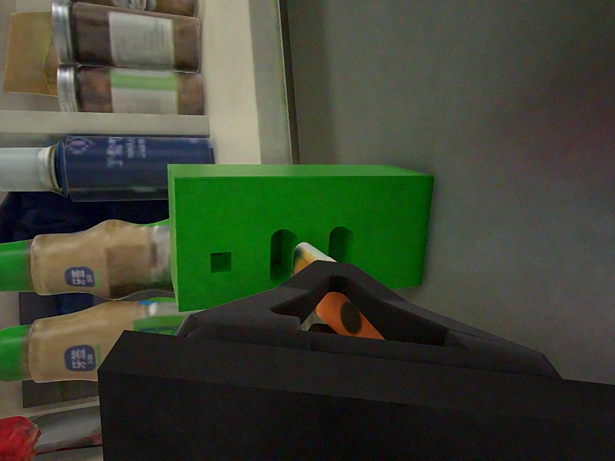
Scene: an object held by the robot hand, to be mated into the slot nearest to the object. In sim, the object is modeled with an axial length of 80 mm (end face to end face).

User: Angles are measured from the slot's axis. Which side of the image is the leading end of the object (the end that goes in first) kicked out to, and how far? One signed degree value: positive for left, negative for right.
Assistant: 14°
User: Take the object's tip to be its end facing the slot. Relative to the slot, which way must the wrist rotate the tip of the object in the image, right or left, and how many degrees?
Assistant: Right, 14 degrees
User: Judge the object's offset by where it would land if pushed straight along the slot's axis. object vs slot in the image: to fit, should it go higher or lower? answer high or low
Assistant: low
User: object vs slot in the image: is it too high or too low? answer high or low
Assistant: high
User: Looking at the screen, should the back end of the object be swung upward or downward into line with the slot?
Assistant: upward
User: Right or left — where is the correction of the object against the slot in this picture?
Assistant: Left
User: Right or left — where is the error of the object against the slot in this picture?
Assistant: Right
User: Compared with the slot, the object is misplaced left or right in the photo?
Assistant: Right
